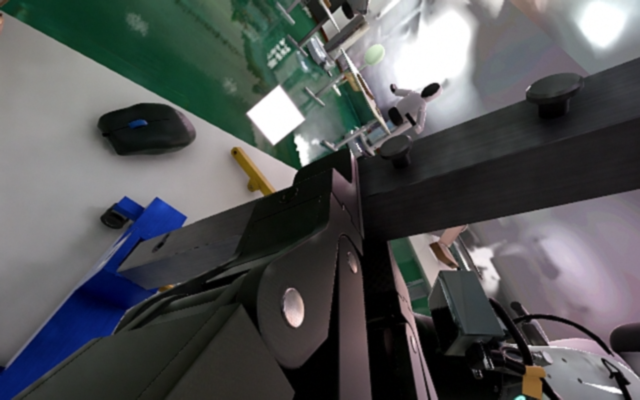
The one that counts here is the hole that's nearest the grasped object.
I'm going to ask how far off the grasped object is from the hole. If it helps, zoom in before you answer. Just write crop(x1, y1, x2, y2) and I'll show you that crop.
crop(30, 170, 250, 390)
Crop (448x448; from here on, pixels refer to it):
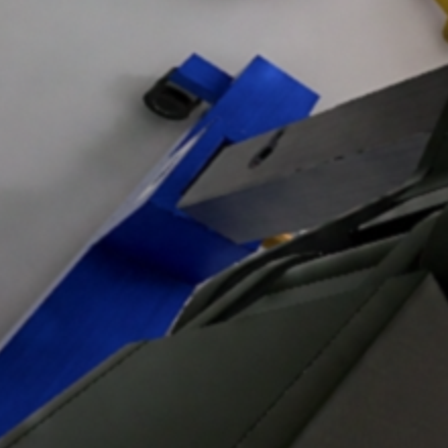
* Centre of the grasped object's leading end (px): [232, 195]
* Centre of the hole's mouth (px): [236, 182]
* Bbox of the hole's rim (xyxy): [179, 137, 285, 228]
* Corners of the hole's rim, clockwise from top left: [224, 137], [285, 172], [249, 228], [179, 194]
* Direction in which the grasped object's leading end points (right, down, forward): [-0.85, 0.27, 0.44]
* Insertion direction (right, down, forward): [-0.78, 0.45, 0.43]
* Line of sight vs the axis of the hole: 29°
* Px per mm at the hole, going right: 3.5
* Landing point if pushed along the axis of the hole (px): [210, 210]
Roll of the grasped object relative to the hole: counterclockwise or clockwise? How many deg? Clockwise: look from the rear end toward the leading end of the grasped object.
1° clockwise
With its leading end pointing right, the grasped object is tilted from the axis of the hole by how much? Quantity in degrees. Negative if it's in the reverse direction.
-8
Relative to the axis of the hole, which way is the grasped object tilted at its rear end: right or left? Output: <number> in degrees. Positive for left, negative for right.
-8
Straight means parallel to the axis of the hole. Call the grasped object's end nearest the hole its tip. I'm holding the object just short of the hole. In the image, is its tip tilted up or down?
Up
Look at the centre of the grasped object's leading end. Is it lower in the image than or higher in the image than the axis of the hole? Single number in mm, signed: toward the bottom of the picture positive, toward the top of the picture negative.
10.6
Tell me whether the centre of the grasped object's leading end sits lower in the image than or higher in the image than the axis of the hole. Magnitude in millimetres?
10.6 mm lower
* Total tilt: 11°
